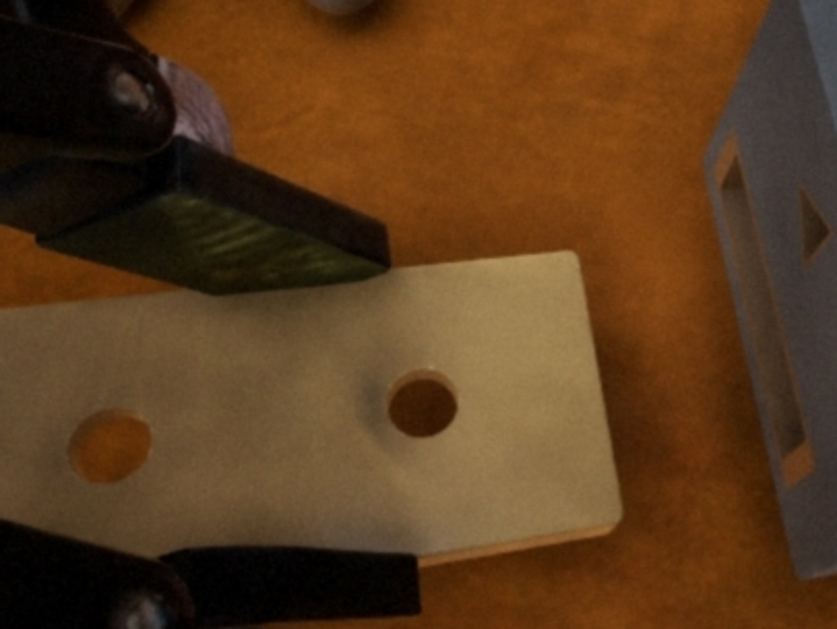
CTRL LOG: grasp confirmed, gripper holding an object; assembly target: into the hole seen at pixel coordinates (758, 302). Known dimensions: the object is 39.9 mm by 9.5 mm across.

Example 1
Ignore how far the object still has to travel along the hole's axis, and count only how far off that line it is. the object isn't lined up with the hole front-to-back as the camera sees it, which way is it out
back, away from the camera

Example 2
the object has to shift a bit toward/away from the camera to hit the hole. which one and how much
toward, 13.7 mm

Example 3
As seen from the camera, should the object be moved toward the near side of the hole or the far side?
near

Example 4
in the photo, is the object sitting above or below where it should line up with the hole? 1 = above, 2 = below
2

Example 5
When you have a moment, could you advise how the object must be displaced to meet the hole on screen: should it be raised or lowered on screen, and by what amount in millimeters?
Raised, 9.0 mm
